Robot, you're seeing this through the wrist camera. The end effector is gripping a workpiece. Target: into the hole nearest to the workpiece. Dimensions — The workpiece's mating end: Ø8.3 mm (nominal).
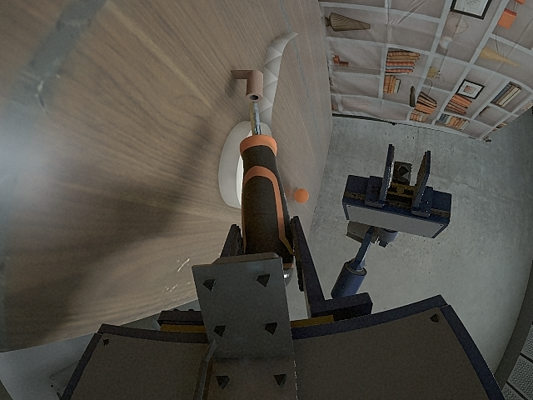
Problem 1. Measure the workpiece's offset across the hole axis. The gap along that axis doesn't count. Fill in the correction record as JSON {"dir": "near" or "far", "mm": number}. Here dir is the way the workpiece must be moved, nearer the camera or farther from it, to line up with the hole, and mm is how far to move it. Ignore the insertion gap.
{"dir": "far", "mm": 7}
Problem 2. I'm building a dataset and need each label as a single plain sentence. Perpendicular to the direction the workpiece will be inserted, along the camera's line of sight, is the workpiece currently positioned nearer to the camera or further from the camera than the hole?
It is positioned nearer to the camera.
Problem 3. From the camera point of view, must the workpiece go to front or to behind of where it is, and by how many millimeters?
To behind, 7 mm
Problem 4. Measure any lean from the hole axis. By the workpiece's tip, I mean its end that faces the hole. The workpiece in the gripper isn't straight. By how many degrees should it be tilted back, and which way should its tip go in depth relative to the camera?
12°, tip toward the camera
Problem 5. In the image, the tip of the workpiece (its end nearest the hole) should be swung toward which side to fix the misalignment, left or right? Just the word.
right
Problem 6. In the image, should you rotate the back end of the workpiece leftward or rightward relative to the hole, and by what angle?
Leftward, 6°
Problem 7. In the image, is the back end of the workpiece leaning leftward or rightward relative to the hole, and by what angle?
Rightward, 6°
